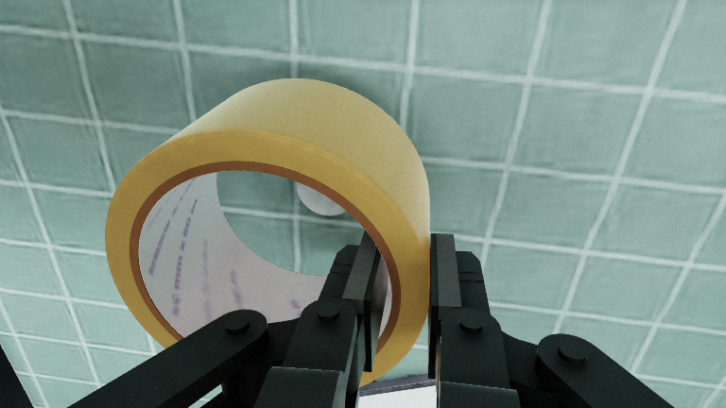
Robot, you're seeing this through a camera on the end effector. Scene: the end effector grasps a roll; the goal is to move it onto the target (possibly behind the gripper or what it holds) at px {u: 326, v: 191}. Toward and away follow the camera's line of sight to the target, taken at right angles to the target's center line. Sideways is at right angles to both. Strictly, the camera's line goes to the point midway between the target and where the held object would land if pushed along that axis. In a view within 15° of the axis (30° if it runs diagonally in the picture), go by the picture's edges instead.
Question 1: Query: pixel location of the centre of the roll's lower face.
(307, 199)
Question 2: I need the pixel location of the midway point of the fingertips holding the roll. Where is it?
(407, 271)
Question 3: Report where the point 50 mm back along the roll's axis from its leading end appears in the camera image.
(267, 279)
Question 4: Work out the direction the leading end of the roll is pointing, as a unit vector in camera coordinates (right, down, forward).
[0.13, -0.48, 0.87]
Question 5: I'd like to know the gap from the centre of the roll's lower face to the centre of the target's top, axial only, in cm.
2.8 cm
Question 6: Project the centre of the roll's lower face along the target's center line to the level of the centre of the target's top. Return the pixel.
(321, 169)
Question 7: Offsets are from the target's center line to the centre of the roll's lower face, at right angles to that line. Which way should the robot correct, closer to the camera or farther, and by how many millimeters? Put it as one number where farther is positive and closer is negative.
+9 mm
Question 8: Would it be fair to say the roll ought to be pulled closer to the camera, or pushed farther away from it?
pushed
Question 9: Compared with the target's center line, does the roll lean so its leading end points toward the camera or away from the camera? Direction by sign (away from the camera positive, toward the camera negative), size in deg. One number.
0
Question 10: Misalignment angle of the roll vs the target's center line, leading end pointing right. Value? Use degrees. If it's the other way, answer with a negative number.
1
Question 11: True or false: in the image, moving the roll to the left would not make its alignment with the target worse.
False
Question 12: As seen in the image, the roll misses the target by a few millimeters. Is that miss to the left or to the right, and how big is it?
To the left, 6 mm
